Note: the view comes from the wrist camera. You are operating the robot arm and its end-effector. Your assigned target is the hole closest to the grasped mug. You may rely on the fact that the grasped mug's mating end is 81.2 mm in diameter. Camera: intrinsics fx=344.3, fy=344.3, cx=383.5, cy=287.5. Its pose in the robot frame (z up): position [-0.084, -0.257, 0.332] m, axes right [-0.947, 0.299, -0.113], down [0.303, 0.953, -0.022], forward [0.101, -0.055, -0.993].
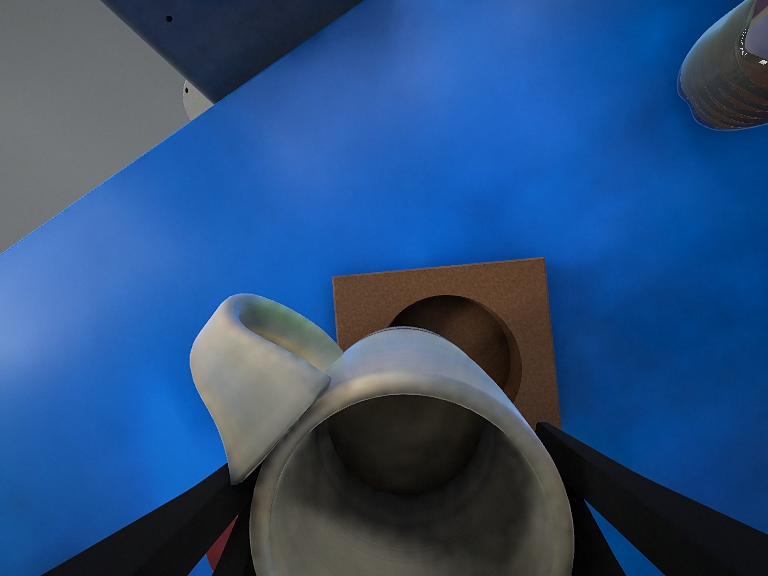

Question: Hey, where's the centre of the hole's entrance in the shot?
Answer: (447, 366)
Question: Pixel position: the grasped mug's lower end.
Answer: (403, 404)
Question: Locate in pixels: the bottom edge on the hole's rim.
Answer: (447, 439)
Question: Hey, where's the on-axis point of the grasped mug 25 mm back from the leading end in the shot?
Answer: (405, 420)
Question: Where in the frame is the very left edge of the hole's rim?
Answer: (376, 364)
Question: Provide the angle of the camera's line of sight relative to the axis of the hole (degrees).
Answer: 12
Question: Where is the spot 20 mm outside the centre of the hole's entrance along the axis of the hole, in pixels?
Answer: (450, 374)
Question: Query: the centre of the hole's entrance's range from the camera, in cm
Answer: 20.6 cm
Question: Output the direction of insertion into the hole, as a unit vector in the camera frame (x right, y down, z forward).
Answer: [0.11, 0.02, 0.99]
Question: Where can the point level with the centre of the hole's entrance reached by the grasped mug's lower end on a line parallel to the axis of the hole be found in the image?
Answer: (406, 391)
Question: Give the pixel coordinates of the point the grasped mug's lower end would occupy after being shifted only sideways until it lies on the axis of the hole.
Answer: (450, 375)
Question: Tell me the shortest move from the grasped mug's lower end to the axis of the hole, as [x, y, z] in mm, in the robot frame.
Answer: [-27.4, -7.3, 0.0]
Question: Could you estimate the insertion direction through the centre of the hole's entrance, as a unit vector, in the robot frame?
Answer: [0.00, 0.00, -1.00]
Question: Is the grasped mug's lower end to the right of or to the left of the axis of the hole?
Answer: Left
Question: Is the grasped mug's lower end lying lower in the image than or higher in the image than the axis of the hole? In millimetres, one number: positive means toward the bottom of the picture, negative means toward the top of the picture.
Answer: +15
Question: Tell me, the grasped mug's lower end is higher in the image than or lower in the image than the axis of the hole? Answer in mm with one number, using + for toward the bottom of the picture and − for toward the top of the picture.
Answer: +15
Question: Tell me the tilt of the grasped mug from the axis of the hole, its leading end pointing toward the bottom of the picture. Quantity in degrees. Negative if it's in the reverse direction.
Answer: +1
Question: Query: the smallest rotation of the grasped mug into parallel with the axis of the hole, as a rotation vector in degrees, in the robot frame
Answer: [1, 5, 0]
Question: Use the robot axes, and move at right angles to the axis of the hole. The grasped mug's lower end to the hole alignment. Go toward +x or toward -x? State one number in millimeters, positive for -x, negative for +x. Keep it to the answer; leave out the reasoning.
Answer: +27
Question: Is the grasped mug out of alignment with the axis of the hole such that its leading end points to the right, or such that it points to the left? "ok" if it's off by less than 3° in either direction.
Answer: Left
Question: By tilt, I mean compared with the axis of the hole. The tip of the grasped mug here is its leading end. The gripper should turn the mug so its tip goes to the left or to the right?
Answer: So the tip goes to the right.
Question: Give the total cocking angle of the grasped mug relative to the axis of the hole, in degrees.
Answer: 5
